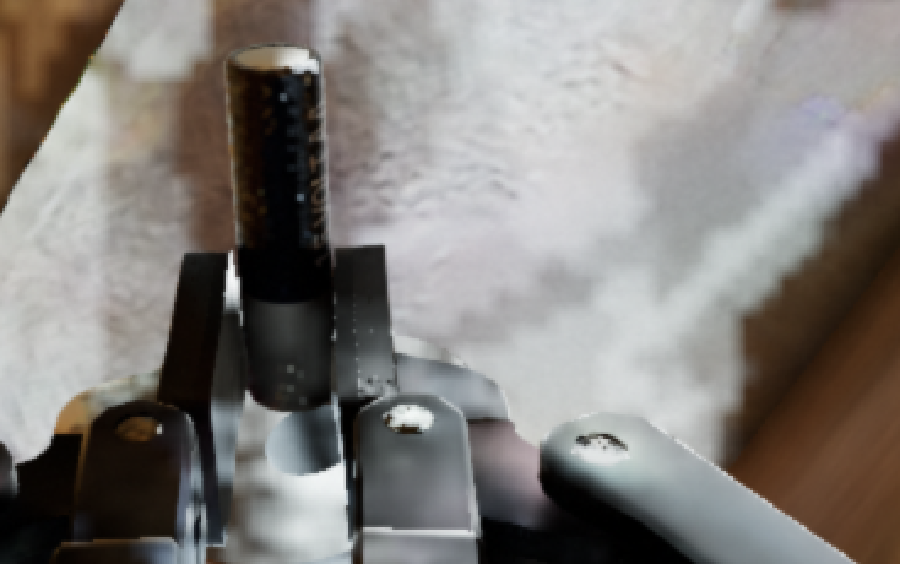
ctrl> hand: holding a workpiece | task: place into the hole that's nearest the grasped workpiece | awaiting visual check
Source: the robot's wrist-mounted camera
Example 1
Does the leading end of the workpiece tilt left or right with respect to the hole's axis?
Left

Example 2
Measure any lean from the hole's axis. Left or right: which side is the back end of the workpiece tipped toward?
Right

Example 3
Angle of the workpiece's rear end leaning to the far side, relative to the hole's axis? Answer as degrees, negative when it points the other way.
2.6
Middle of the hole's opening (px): [312, 438]
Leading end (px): [292, 396]
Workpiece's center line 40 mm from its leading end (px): [275, 126]
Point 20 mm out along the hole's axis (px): [269, 326]
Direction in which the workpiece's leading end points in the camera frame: [0.08, 0.92, 0.39]
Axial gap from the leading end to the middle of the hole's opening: 8 mm
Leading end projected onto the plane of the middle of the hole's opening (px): [309, 439]
